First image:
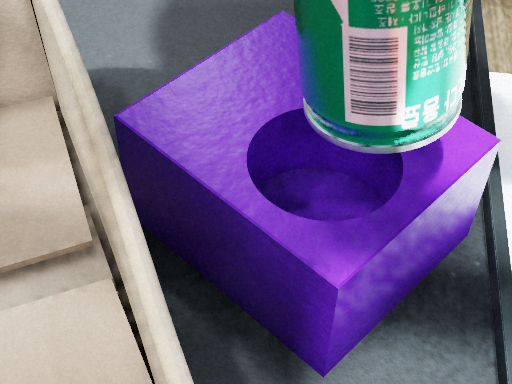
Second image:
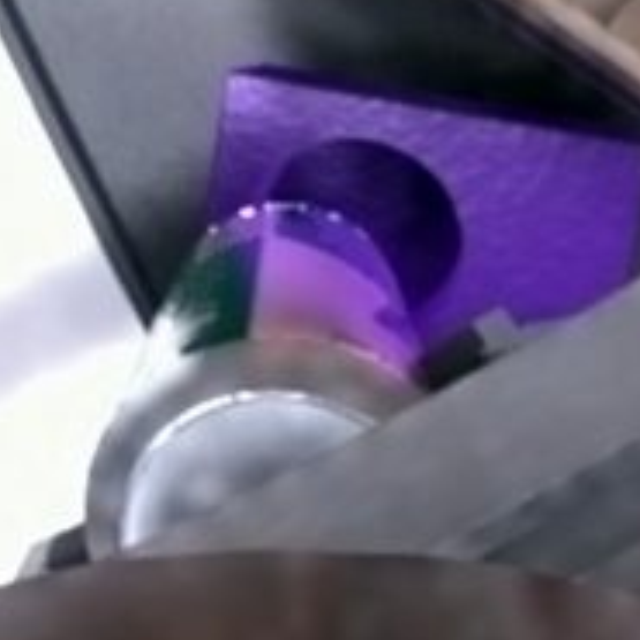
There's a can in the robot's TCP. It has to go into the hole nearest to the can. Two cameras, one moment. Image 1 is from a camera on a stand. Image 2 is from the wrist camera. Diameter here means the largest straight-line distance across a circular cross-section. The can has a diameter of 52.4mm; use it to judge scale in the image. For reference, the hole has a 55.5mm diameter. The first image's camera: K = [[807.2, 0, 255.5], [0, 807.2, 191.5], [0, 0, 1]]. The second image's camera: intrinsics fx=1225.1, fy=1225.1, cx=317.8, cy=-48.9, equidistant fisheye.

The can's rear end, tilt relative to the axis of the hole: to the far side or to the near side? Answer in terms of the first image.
Far side

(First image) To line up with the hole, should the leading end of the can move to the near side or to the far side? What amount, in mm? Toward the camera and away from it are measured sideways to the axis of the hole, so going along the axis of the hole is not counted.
Near side, 5 mm

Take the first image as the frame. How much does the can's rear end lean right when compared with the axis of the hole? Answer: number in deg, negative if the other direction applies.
-8
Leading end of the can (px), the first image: [381, 102]
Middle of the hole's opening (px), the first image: [324, 160]
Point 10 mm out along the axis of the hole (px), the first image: [327, 140]
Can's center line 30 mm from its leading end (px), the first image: [381, 25]
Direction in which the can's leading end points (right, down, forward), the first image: [0.10, 0.71, 0.70]
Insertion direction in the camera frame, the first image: [-0.02, 0.66, 0.75]
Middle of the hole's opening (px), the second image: [351, 247]
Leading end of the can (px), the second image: [285, 311]
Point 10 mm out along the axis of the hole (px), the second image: [347, 254]
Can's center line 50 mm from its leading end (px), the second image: [283, 369]
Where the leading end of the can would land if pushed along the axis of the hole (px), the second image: [301, 287]
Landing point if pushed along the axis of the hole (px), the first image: [371, 157]

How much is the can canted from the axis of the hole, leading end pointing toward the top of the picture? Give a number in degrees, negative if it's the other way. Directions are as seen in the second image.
0
